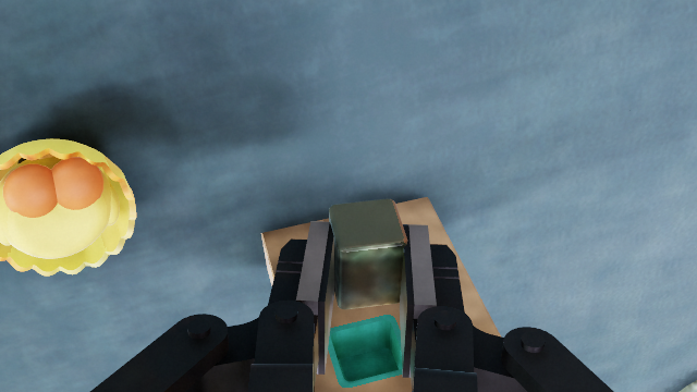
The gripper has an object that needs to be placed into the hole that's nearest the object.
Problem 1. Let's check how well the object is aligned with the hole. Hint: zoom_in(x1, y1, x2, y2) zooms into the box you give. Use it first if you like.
zoom_in(260, 132, 520, 392)
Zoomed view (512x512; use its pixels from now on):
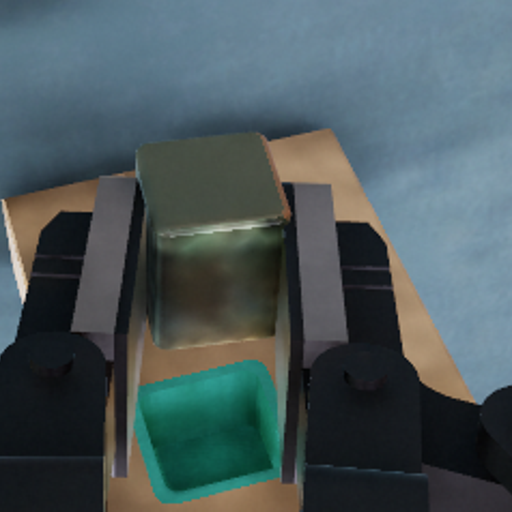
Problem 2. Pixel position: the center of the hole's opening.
[212, 429]
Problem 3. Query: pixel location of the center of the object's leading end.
[208, 299]
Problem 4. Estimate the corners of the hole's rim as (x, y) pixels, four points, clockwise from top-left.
[136, 396], [254, 367], [293, 463], [167, 495]
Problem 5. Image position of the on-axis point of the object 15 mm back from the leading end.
[210, 222]
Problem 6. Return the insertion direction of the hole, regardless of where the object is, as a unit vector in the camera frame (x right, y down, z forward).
[0.05, 0.75, 0.66]
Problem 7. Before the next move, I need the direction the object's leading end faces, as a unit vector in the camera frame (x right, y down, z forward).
[-0.01, 0.76, 0.65]
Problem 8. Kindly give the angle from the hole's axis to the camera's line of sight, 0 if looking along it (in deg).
37.9
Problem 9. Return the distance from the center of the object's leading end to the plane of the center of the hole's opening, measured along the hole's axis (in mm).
28.5
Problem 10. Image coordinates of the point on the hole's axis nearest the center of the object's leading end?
[205, 301]
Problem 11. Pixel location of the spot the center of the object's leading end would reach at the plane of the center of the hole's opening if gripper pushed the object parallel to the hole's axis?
[214, 426]
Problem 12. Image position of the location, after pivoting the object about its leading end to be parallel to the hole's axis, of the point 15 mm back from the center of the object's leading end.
[204, 223]
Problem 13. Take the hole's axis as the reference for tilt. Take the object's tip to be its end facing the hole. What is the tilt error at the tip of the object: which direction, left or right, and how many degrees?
Left, 3.3°
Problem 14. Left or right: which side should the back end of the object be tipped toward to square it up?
Left
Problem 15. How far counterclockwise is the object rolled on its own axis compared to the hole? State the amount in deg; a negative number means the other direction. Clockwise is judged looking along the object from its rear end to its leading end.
-5.4
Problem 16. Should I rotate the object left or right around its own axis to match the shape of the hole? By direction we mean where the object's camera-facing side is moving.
right
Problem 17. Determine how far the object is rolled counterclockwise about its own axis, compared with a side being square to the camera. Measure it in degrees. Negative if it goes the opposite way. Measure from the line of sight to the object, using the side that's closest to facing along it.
+11.8
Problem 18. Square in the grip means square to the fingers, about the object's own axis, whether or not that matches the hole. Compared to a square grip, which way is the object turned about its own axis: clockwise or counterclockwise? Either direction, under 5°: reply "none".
counterclockwise
